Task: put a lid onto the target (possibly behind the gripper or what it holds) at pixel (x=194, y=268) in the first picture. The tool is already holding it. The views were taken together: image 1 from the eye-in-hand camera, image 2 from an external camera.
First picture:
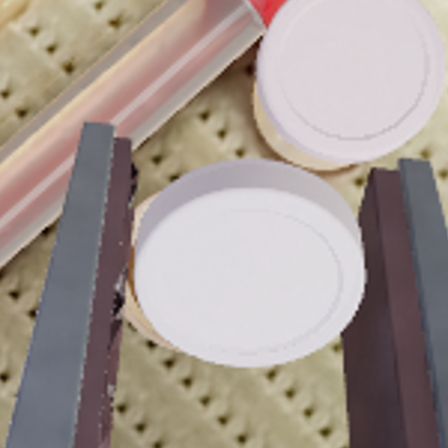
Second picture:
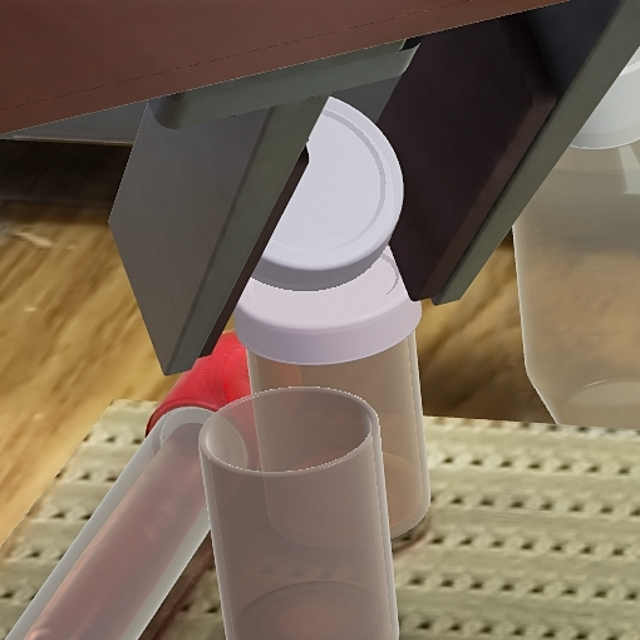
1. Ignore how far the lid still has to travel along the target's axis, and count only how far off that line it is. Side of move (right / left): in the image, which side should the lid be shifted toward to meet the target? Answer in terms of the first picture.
Left
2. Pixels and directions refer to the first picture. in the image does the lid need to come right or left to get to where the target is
left
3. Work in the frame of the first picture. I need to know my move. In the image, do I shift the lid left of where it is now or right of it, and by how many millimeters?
Left of it, 5 mm
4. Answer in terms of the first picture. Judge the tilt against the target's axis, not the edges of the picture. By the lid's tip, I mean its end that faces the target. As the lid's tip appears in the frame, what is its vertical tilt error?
Tip tilted up
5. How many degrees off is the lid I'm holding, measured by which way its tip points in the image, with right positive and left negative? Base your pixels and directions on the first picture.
2°
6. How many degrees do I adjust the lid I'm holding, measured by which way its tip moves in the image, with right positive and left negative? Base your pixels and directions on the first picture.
-2°
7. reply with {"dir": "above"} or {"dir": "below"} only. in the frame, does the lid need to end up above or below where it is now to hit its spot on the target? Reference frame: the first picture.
{"dir": "below"}
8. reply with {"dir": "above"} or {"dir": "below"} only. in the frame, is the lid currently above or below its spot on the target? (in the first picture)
{"dir": "above"}
